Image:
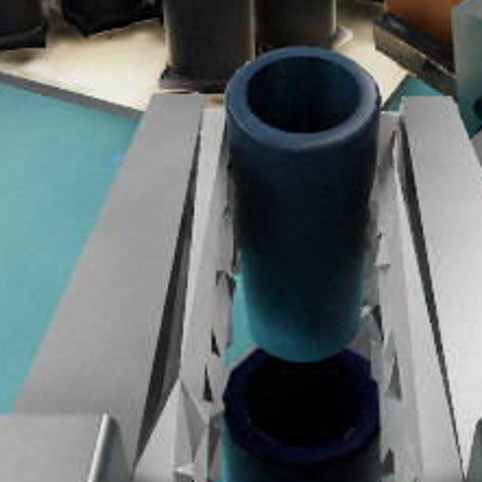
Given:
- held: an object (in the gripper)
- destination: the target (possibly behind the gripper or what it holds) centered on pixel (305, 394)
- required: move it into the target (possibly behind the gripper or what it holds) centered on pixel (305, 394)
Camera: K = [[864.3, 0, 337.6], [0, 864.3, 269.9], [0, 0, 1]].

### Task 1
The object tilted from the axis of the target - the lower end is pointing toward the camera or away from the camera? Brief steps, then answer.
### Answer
Lower end at (303, 314)
30 mm back along its center line: (303, 102)
If it were straight, that would be at (307, 63)
The difference has a component of 33.9 px toward the camera
At about 6.2 px/mm, that's 33.9 / 6.2 = 5.5 mm
Its rear end leans asin(5.5 / 30) = 11° that way, so its lower end points away from the camera
Answer: away

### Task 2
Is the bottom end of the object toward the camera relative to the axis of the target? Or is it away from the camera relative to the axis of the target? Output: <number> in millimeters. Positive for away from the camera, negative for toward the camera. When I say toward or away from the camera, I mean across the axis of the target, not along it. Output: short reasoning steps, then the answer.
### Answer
Lower end at (303, 314), target at (305, 394)
Gap along the axis ≈ 8.5 mm
Pushed straight in, it lands at (302, 367)
Its miss has a component of 27.8 px away from the camera
Scale that way ≈ 6.81 px/mm
Offset = 27.8 / 6.81 = 4.1 mm
Answer: 4.1

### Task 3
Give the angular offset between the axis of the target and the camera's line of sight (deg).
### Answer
40

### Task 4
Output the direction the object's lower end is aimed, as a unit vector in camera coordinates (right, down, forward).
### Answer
[-0.03, 0.61, 0.79]

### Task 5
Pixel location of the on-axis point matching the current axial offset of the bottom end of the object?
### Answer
(306, 342)
